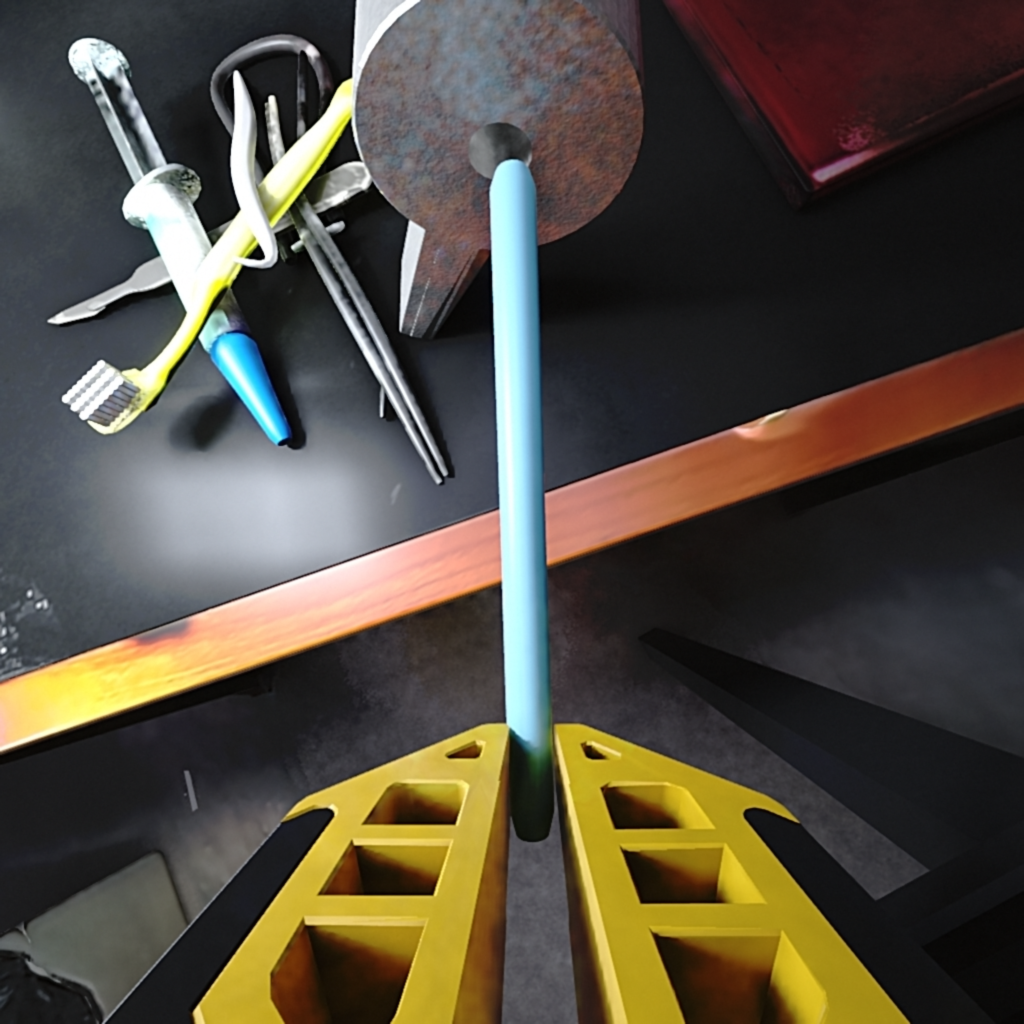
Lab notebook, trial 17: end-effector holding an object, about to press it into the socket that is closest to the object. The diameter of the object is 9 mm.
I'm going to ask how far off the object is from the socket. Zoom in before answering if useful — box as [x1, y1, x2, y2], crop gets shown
[370, 40, 680, 350]
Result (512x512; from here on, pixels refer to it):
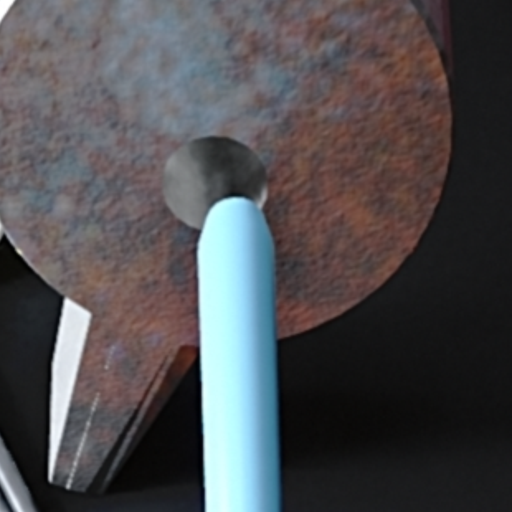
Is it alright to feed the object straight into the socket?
No. Swing the object's back end 4 degrees toward the camera, pivoting on its leading end. Move the object 2.5 mm left and 3.3 mm away from the camera. Then guide it straight in.
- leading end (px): (235, 221)
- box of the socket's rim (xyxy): [162, 136, 267, 231]
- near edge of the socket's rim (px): (213, 135)
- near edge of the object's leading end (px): (235, 195)
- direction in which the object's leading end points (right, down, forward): [-0.03, -0.99, 0.10]
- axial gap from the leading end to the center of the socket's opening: 8.3 mm
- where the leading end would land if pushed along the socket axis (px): (234, 162)
